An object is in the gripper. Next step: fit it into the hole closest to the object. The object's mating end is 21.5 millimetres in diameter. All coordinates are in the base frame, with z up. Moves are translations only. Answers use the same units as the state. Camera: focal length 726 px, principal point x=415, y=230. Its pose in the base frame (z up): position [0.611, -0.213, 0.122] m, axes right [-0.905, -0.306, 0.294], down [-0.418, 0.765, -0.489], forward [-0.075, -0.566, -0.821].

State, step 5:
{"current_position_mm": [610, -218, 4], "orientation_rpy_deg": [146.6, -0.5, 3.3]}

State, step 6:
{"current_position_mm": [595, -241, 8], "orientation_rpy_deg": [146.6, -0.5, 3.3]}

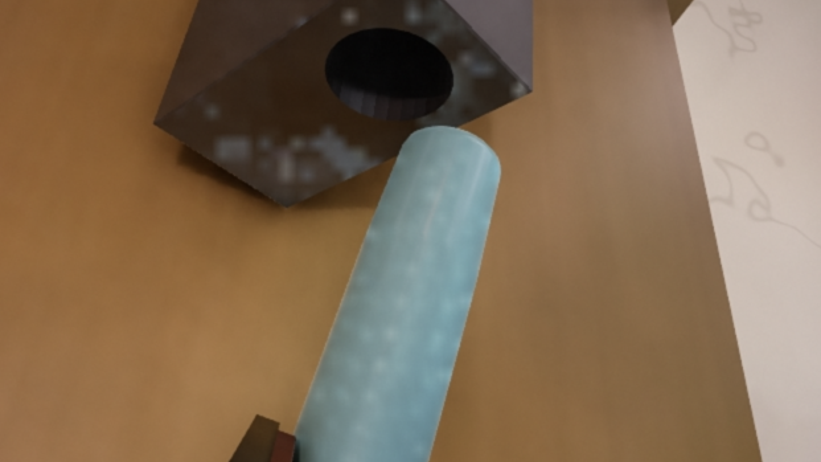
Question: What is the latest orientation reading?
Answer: [146.6, -0.5, 3.3]

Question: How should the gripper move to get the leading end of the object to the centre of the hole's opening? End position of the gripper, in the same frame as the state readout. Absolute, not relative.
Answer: [613, -253, 6]
